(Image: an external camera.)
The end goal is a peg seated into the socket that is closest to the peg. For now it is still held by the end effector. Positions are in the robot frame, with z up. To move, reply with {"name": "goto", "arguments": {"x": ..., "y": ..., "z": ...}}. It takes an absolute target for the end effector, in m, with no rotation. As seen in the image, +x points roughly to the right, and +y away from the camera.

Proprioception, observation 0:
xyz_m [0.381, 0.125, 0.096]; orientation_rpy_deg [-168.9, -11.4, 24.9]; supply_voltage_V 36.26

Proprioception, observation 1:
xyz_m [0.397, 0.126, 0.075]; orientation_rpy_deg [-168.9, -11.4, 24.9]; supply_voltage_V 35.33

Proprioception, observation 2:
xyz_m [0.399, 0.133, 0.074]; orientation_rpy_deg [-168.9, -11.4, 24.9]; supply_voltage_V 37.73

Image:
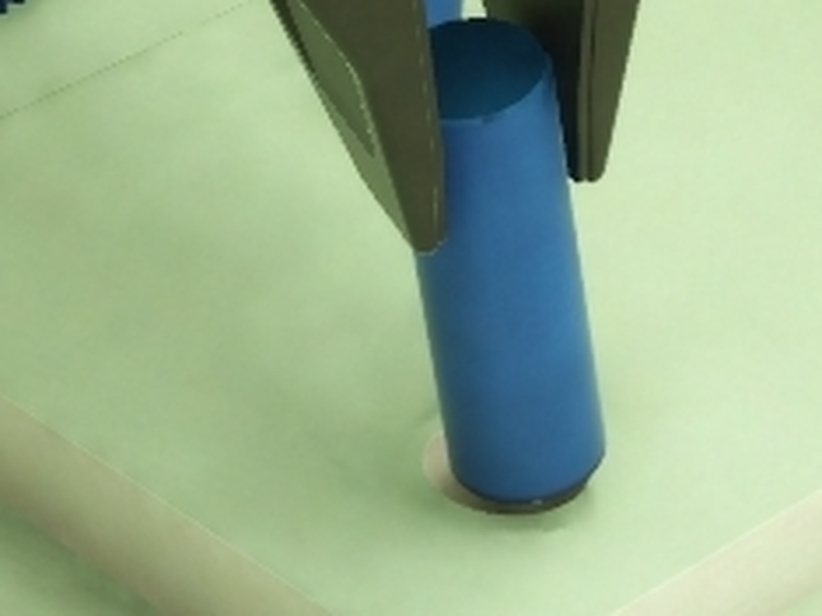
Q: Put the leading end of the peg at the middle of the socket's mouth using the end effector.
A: {"name": "goto", "arguments": {"x": 0.397, "y": 0.137, "z": 0.070}}
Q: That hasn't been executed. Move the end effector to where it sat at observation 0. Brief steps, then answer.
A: Now at [0.399, 0.133, 0.074]
Move by [-0.018, -0.008, 0.022]
x: 0.399 - 0.018 = 0.381
y: 0.133 - 0.008 = 0.125
z: 0.074 + 0.022 = 0.096
=> {"name": "goto", "arguments": {"x": 0.381, "y": 0.125, "z": 0.096}}
